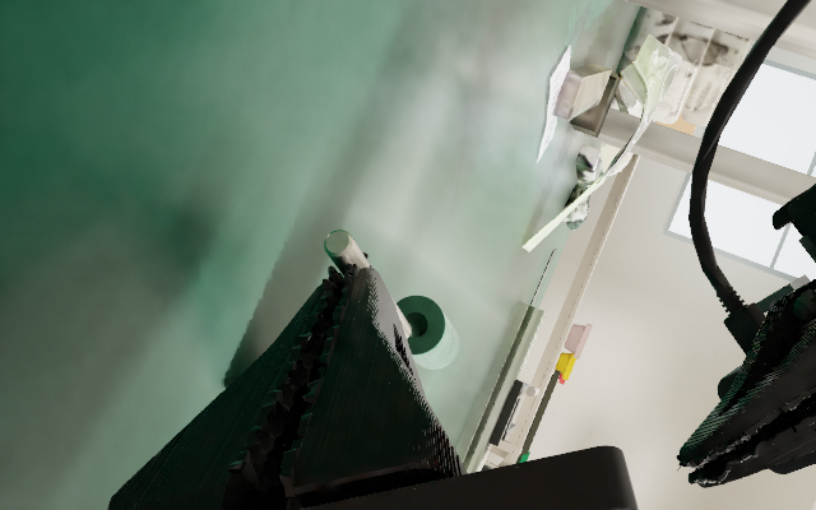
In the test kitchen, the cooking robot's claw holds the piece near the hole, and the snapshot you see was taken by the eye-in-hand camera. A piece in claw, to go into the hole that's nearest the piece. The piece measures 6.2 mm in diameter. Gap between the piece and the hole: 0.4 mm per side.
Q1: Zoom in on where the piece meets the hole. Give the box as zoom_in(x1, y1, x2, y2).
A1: zoom_in(310, 260, 440, 390)
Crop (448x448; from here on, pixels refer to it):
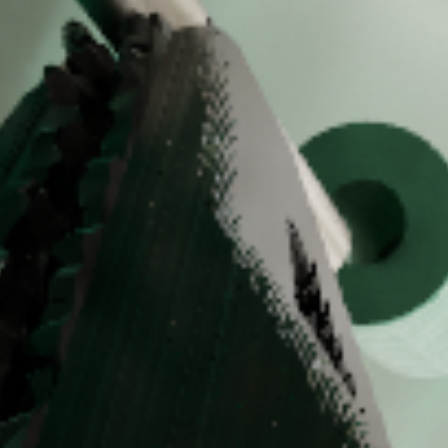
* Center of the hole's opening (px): (363, 222)
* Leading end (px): (312, 246)
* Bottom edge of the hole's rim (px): (363, 266)
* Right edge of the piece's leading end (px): (352, 244)
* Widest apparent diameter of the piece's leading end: 81 px
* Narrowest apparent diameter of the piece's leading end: 73 px
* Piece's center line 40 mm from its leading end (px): (166, 38)
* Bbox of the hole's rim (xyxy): [320, 178, 406, 266]
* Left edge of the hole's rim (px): (319, 223)
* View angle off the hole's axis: 12 degrees
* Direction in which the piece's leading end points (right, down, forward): [0.22, 0.41, 0.88]
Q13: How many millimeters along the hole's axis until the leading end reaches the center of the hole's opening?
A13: Hard to tell from nearly end-on: about 3 to 26 mm. A look from the side would help.
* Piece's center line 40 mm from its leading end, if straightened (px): (206, 153)
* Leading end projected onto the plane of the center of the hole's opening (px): (328, 260)
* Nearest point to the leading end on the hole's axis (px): (348, 207)
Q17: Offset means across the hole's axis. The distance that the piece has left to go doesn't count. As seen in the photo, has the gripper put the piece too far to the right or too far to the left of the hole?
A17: It has put it too far to the left.
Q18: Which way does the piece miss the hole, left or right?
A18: left
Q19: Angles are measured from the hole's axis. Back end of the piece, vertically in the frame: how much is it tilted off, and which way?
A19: 11°, up
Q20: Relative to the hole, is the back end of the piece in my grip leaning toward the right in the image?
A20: No
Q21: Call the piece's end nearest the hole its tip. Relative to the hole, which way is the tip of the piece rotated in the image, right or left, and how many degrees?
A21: Right, 4 degrees
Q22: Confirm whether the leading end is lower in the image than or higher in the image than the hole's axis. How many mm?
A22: Lower, 2.9 mm
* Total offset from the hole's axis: 4.1 mm
